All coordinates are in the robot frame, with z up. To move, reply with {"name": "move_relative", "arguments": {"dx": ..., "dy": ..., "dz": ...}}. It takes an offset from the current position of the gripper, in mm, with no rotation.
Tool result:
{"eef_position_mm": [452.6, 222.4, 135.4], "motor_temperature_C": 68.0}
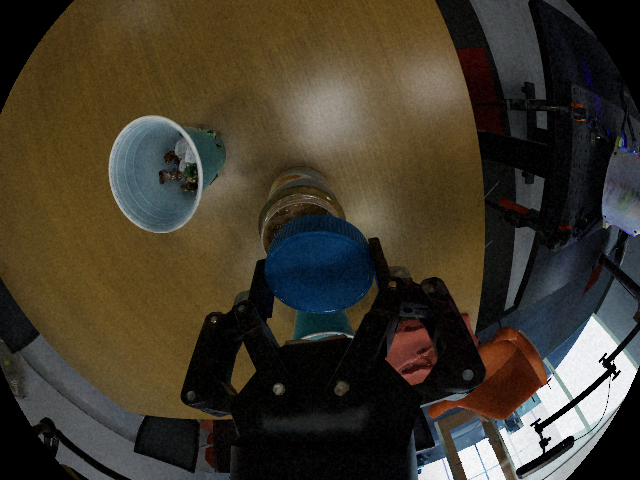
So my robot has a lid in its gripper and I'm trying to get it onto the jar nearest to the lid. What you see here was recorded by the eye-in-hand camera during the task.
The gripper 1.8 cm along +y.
{"name": "move_relative", "arguments": {"dx": 0.0, "dy": 18.0, "dz": 0.0}}
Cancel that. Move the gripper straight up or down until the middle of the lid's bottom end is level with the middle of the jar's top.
{"name": "move_relative", "arguments": {"dx": 0.0, "dy": 0.0, "dz": -18.2}}
